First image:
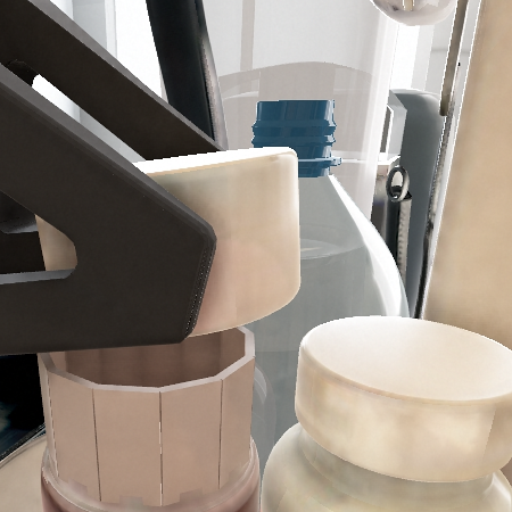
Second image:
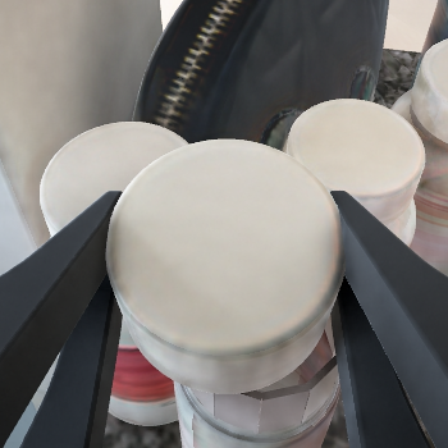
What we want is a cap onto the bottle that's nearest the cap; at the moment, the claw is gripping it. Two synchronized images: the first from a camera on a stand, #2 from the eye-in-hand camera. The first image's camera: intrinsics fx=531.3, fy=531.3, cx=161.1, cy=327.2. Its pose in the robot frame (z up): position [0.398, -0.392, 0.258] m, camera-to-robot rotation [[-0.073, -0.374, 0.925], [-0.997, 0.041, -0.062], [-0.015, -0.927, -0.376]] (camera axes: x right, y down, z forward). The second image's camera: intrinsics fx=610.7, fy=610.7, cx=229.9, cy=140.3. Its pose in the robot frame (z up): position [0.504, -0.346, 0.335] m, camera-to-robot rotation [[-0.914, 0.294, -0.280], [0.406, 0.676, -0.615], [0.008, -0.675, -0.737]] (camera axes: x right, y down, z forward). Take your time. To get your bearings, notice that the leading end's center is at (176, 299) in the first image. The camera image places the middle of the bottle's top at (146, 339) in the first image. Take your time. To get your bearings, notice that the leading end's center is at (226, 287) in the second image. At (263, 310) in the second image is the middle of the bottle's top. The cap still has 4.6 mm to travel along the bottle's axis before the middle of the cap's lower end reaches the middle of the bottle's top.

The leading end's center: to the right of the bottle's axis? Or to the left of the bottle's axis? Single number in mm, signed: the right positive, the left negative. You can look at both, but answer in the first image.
5

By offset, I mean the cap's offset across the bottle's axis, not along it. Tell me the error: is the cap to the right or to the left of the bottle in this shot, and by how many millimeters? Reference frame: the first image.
To the right, 5 millimeters

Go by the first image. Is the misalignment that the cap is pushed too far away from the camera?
Yes

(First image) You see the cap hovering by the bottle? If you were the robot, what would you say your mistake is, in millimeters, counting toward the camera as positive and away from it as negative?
-6 mm

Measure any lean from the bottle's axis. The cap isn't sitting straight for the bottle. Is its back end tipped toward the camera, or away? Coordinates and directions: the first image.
Away

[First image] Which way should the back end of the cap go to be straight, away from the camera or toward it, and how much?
Toward the camera, 2.6 degrees.
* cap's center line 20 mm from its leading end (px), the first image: (161, 174)
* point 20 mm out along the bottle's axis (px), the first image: (143, 212)
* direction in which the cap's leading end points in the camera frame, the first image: [0.12, 0.94, 0.33]
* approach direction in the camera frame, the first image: [0.01, 0.93, 0.38]
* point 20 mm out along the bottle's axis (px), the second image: (269, 255)
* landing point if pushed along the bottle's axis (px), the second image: (226, 298)
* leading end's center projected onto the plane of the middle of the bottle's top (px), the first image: (176, 325)
